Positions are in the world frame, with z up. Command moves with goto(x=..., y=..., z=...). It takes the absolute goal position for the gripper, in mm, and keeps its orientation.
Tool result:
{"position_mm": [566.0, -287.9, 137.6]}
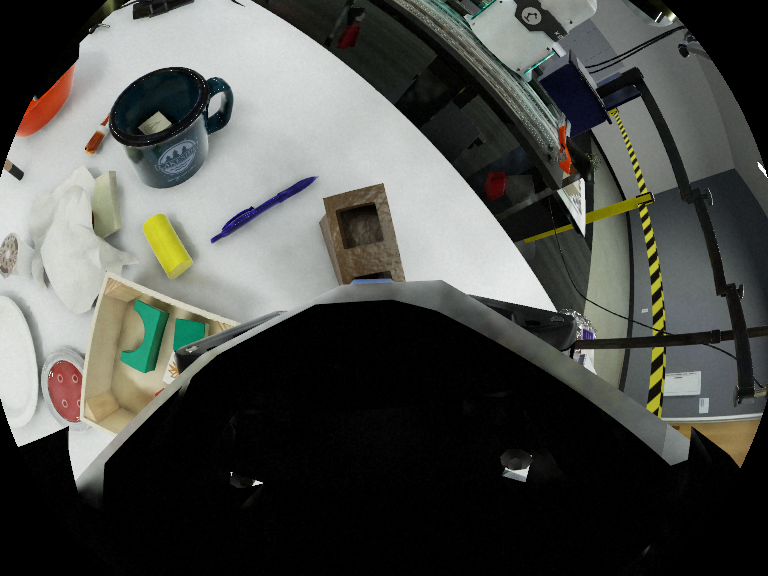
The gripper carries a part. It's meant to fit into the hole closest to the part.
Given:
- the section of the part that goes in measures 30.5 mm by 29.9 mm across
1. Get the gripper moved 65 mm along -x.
goto(x=501.0, y=-287.9, z=137.6)
